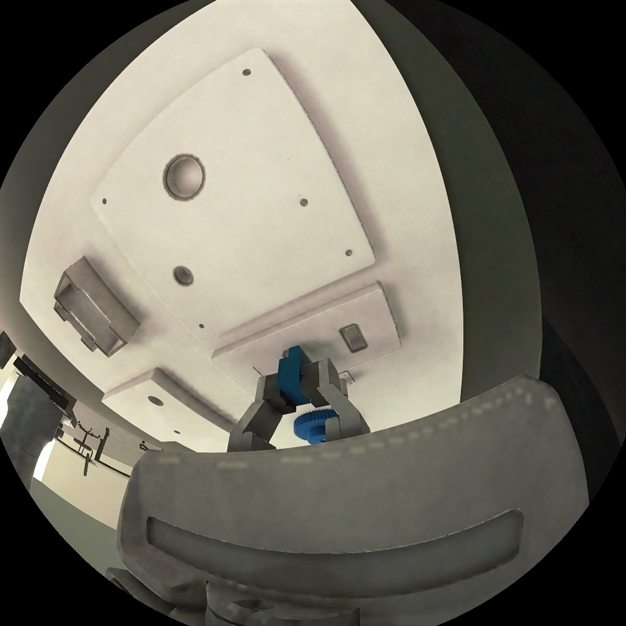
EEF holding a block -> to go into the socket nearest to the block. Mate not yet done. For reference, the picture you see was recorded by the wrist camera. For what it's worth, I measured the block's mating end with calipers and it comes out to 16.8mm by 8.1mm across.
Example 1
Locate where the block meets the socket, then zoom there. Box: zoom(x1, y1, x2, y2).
zoom(240, 310, 360, 430)
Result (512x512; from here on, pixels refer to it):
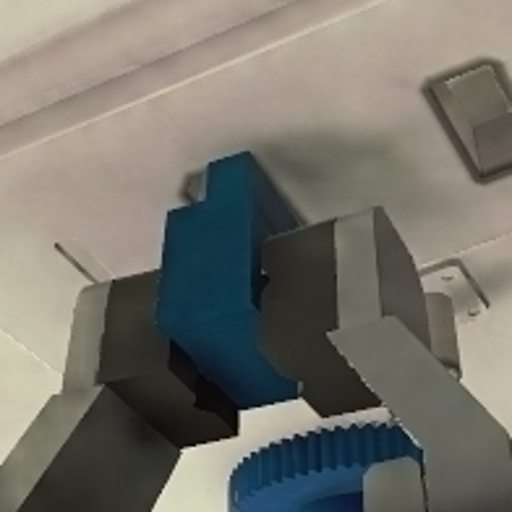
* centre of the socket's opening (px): (246, 213)
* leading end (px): (249, 198)
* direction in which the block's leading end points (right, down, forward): [-0.01, -0.61, 0.80]
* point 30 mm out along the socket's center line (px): (243, 390)
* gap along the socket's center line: 6 mm
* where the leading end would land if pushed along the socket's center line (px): (250, 163)
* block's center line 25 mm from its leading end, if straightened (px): (247, 355)
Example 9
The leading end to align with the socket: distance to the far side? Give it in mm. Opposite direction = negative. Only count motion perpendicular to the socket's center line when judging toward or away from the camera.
+11
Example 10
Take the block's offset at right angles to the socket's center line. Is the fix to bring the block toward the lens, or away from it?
Away from the lens, 11 mm.
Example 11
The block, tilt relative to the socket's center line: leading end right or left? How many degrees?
right, 1°
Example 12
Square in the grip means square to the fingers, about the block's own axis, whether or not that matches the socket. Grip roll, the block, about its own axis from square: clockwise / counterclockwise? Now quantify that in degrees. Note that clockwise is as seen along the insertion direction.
0°
